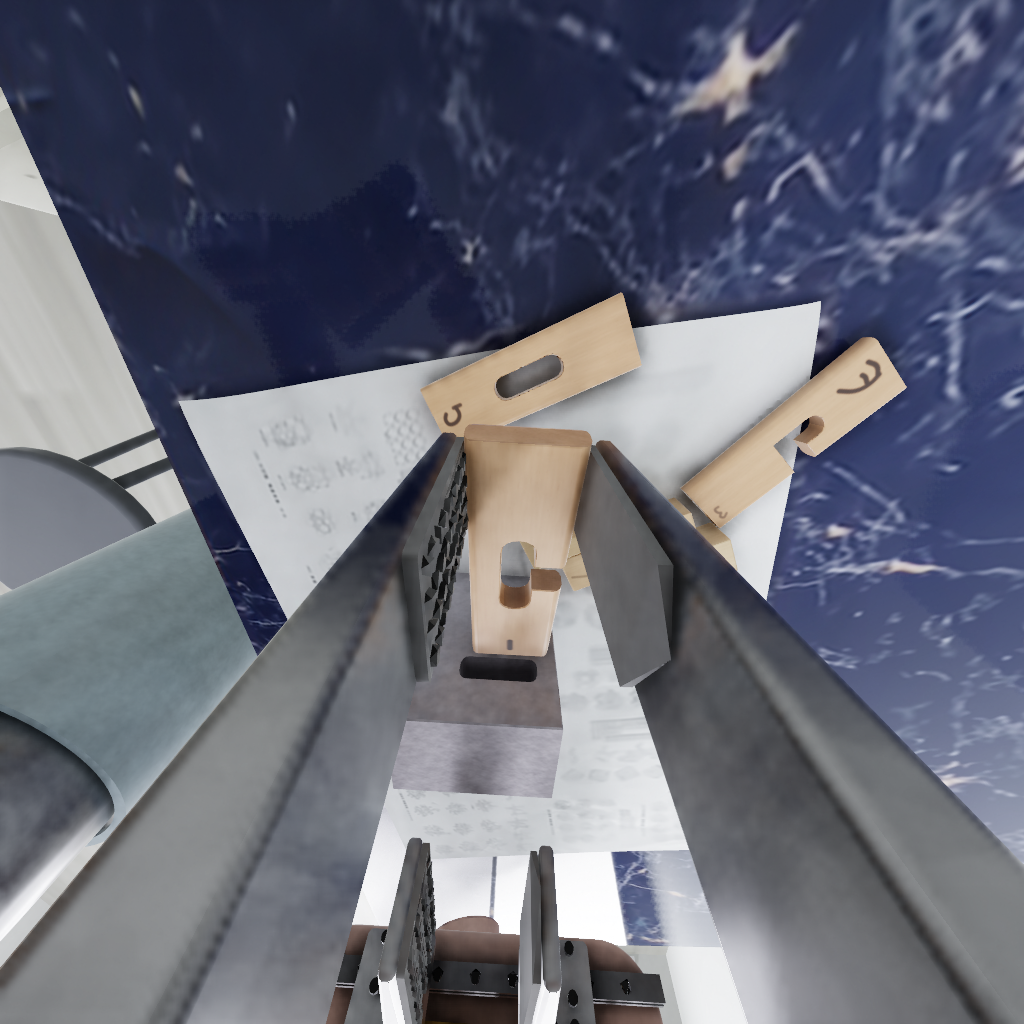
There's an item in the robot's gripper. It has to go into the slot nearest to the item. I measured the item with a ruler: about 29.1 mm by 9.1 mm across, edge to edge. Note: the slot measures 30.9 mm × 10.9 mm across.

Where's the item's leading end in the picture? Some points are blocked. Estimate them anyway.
(510, 644)

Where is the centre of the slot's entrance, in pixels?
(498, 668)

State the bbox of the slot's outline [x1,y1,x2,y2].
[459, 656, 537, 681]

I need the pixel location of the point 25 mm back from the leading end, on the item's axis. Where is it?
(513, 606)

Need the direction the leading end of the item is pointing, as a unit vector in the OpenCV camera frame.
[-0.05, 0.77, 0.63]

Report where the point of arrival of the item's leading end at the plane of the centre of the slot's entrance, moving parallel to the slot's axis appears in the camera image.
(508, 665)

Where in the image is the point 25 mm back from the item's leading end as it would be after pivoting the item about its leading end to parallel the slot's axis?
(513, 592)

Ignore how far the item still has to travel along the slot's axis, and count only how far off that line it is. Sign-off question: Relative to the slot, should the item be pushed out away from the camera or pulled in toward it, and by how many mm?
In toward the camera, 1.9 mm

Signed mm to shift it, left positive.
4.0 mm

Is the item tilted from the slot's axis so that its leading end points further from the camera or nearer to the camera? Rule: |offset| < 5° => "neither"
further

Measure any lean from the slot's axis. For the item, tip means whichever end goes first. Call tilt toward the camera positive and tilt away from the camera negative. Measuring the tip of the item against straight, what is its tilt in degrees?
-15°

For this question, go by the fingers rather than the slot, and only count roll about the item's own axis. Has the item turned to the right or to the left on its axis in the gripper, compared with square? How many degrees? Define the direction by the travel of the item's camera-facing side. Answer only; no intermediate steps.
1° left
